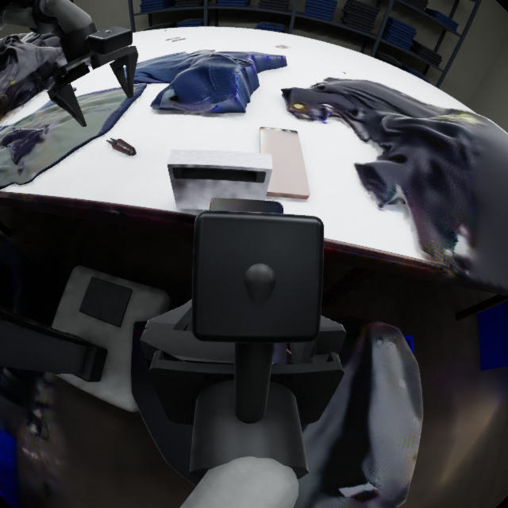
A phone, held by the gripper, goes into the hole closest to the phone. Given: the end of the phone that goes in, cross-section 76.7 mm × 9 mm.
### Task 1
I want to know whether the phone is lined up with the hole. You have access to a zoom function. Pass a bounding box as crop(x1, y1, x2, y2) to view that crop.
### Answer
crop(120, 110, 340, 330)
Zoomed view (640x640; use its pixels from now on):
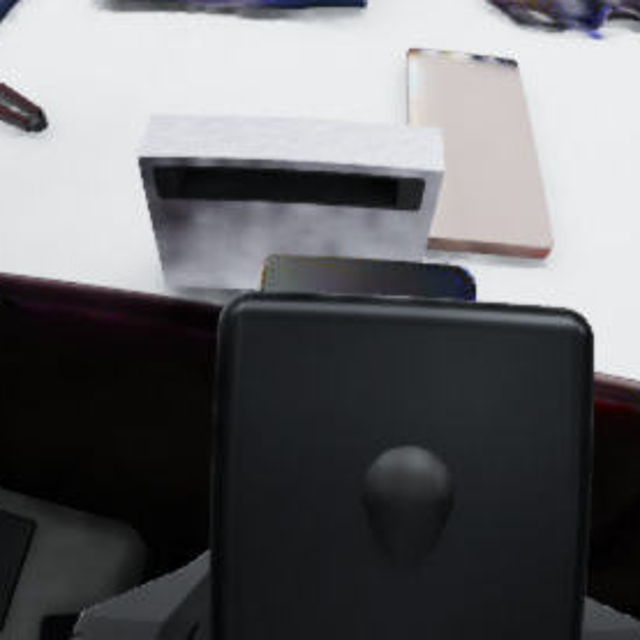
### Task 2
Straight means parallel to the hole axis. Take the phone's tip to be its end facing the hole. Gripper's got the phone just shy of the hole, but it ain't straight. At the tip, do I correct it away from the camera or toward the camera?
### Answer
Away
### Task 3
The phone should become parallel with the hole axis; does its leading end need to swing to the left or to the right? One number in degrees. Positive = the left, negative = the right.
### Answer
0
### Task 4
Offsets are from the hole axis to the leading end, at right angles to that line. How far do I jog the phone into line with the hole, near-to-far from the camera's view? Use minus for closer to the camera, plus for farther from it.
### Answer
-9.3 mm
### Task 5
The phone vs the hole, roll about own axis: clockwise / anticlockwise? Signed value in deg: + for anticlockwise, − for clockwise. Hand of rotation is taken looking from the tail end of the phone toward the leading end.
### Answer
1
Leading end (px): x=368, y=263
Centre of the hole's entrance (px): x=287, y=186
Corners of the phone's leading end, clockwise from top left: x=267, y=251, x=470, y=264, x=465, y=277, x=268, y=265
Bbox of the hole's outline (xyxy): [176, 169, 400, 207]
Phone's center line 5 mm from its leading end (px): x=368, y=275
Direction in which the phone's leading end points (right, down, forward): [0.02, -0.94, 0.34]
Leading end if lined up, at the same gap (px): x=280, y=241
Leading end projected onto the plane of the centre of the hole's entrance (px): x=370, y=209
